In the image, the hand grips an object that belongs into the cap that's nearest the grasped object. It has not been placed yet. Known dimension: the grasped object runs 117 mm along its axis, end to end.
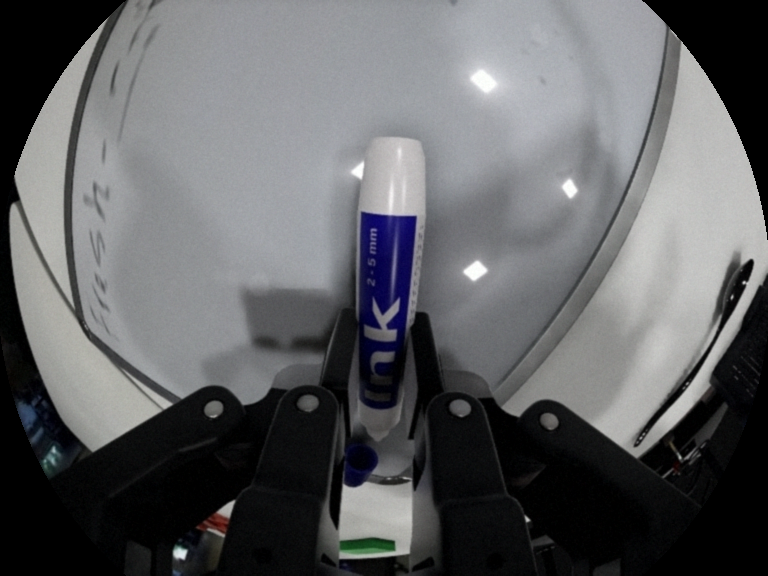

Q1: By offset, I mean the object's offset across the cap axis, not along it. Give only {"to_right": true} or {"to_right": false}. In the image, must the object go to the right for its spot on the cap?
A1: {"to_right": false}
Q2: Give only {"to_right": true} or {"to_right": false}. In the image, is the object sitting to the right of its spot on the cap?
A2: {"to_right": true}
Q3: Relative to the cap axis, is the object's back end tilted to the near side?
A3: Yes
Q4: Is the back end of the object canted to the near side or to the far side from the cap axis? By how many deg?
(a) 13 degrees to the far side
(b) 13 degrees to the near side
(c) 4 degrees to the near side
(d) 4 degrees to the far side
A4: c
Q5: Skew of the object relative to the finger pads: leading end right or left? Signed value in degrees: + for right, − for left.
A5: 0
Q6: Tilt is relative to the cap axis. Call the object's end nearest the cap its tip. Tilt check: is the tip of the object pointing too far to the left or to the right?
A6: right
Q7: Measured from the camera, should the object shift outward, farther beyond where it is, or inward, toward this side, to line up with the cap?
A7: Inward
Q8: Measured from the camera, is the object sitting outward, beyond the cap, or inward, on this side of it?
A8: Outward
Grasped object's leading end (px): (377, 437)
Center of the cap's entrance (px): (360, 458)
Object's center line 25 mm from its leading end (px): (379, 404)
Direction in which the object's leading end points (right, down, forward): [-0.05, 0.91, 0.42]
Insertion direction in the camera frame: [-0.26, 0.88, 0.40]
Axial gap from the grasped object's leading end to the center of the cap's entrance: 21 mm
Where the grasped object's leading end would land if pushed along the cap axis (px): (367, 458)
